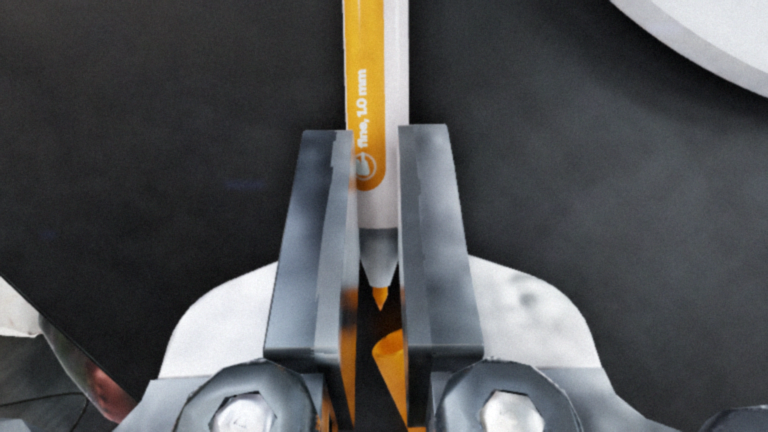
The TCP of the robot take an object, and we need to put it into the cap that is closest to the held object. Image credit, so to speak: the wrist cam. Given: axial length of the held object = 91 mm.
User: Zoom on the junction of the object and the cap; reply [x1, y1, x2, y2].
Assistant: [200, 120, 480, 400]
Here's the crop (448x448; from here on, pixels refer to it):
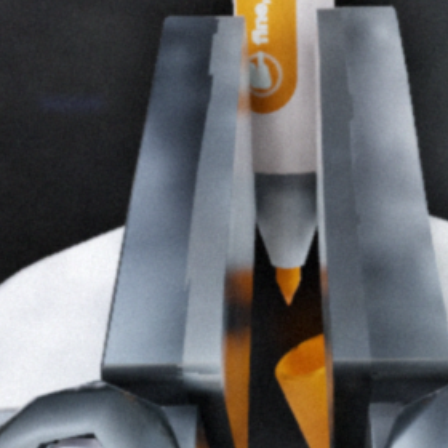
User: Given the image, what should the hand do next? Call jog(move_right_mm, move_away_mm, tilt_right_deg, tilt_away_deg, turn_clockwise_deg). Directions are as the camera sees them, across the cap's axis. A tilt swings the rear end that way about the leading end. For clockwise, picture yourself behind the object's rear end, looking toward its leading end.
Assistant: jog(0.4, 3.3, -23, 4, 0)
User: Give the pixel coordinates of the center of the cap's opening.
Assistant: (314, 354)
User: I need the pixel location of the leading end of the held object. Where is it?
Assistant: (288, 306)
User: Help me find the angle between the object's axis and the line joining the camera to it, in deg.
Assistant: 69°
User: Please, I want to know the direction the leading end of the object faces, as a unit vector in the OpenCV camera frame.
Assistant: [0.02, 0.99, 0.17]
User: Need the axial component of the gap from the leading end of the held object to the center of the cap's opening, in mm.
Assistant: 7.8 mm
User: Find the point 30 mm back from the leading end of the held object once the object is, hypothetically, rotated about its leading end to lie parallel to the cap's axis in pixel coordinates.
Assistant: (173, 58)
